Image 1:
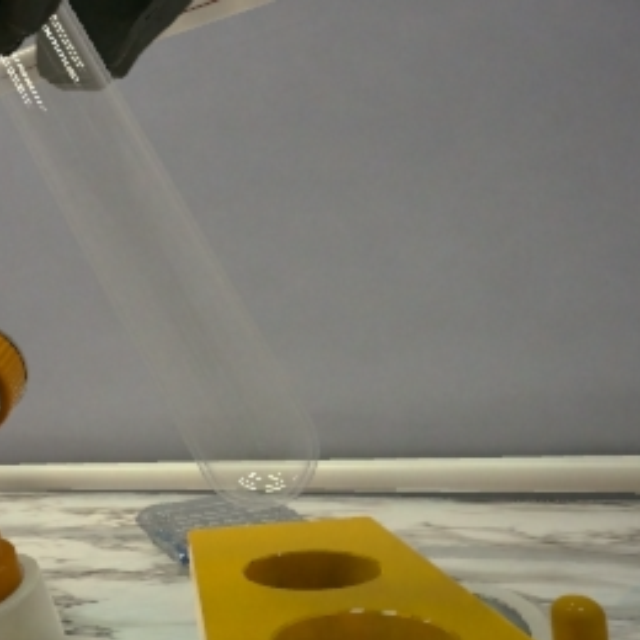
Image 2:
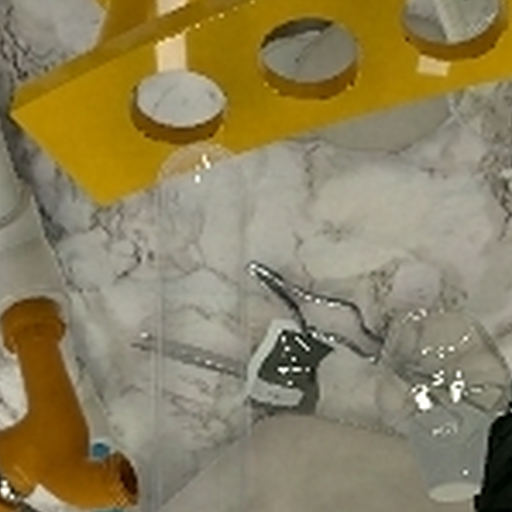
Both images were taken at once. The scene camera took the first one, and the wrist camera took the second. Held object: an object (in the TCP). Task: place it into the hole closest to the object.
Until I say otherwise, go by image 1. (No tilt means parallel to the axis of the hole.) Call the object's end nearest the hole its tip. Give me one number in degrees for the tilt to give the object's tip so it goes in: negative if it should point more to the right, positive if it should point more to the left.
+24°

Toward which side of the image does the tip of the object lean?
Right

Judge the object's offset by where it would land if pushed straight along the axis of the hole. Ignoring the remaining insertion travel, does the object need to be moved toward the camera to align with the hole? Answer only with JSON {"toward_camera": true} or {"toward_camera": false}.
{"toward_camera": false}

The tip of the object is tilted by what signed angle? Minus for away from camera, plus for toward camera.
+8°

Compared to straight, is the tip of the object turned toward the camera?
Yes

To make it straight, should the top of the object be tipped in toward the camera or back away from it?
It should be tipped 8 degrees in toward the camera.

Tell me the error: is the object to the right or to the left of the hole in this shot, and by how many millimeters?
To the left, 3 millimeters
